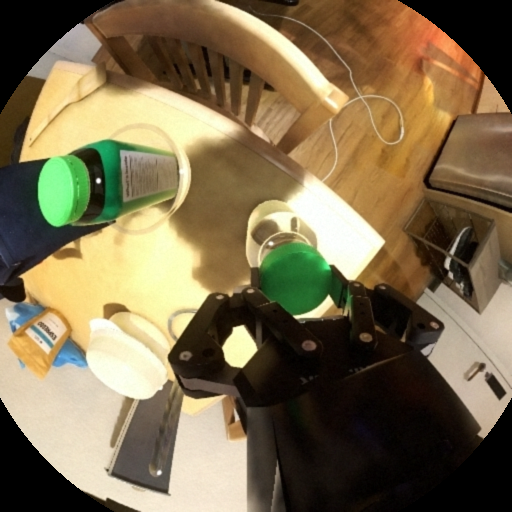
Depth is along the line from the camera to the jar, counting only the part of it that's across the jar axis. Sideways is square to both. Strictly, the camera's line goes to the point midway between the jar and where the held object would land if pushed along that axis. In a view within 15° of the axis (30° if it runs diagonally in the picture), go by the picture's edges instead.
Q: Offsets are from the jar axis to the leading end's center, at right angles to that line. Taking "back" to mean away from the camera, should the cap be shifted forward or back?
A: forward
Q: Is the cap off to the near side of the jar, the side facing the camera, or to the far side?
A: far
